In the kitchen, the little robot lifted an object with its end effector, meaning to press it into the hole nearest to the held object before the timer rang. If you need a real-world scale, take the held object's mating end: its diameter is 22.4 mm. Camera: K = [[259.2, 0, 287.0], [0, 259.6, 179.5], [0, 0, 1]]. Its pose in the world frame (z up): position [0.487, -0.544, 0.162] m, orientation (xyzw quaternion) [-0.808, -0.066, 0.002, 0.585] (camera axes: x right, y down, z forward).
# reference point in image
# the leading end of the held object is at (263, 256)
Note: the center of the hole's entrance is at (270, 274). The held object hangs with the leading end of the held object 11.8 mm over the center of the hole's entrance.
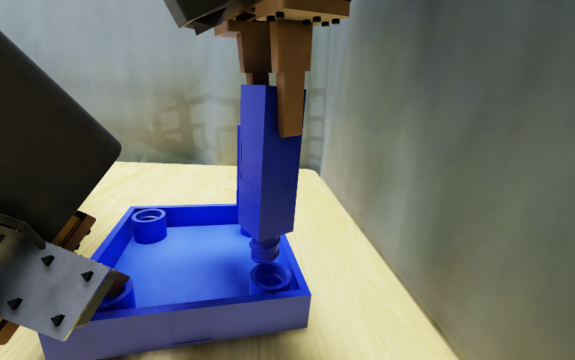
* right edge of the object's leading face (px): (277, 257)
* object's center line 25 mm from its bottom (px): (265, 227)
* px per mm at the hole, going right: 1.3
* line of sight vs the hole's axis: 51 degrees
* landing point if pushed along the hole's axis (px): (263, 269)
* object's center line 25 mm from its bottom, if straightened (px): (265, 227)
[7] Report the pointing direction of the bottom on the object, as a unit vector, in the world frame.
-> [0.00, -0.01, -1.00]
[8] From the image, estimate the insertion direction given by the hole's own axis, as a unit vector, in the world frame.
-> [0.00, 0.00, -1.00]
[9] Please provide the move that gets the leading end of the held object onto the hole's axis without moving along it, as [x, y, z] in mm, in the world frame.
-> [7.0, -4.8, 0.0]
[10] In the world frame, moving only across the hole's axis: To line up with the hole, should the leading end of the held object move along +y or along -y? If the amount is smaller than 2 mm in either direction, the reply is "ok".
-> -y
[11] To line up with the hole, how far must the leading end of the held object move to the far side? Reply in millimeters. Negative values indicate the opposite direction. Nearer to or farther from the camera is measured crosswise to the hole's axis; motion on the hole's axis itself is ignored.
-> -5.8
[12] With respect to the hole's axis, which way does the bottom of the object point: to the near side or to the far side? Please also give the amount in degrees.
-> 0 degrees
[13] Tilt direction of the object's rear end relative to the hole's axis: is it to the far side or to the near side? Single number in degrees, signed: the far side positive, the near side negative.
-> 0
